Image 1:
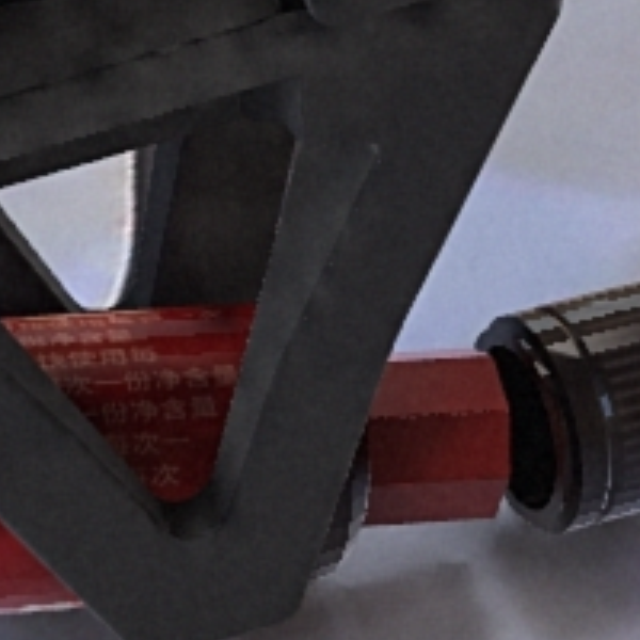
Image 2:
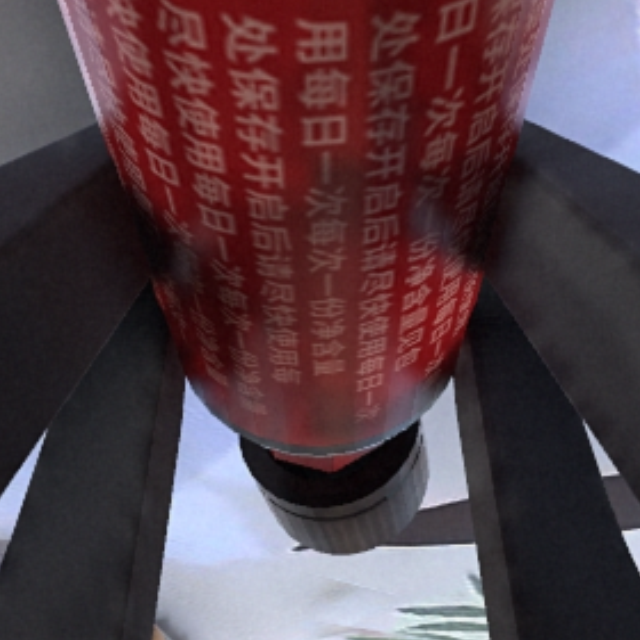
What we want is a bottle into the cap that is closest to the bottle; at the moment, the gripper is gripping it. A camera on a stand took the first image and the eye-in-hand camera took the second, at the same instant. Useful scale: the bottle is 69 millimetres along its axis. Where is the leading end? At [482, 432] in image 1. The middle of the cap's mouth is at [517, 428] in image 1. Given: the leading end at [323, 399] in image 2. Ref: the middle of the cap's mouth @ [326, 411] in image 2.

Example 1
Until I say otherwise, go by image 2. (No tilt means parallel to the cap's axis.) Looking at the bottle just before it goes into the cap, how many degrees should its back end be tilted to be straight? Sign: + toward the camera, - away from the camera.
-7.9°

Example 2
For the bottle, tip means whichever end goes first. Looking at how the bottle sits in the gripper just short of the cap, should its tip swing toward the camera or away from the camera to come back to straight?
Its tip should swing 7.9° toward the camera.

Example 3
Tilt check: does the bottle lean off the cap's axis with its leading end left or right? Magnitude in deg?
6.8 degrees left

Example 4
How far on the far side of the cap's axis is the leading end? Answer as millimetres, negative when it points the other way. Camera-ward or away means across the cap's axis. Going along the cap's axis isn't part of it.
-0.4

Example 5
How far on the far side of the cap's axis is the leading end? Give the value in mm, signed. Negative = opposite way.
-0.4

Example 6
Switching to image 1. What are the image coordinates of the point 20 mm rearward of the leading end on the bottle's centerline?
[264, 447]

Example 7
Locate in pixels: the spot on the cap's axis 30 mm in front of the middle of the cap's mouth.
[203, 509]

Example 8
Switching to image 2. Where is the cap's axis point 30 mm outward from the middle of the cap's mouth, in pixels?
[267, 235]

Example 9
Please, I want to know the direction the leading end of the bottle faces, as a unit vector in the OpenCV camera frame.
[-0.05, 0.60, 0.80]

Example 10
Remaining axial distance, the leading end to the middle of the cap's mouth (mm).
3.3 mm

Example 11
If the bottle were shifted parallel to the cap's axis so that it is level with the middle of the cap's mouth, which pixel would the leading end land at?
[328, 414]

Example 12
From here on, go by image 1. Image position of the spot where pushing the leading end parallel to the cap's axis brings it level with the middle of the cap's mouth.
[516, 423]
